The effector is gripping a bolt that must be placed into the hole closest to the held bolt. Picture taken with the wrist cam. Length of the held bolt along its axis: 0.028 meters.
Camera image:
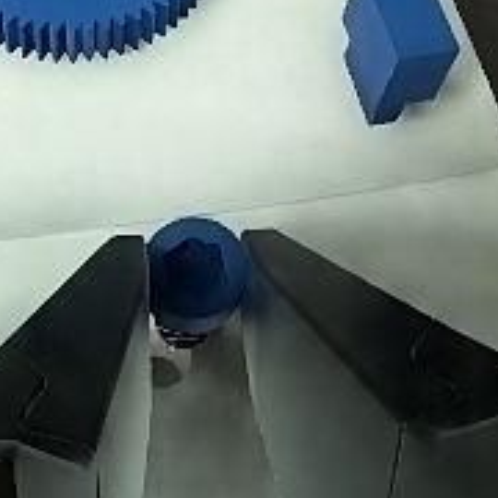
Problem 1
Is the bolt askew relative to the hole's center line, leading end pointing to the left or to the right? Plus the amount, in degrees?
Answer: 1 degree right
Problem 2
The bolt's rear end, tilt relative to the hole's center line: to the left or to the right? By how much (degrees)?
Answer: 1 degree left
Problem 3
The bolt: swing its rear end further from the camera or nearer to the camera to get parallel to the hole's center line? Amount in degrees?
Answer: 6 degrees further
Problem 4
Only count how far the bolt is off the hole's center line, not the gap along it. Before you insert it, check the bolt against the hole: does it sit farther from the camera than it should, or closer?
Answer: Farther
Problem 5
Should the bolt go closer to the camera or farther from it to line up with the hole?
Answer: Closer
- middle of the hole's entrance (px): (160, 357)
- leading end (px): (183, 322)
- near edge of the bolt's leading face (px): (176, 348)
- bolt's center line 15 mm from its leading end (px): (188, 295)
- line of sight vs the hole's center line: 17 degrees
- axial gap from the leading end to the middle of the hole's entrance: 6.1 mm
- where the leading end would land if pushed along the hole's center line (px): (179, 335)
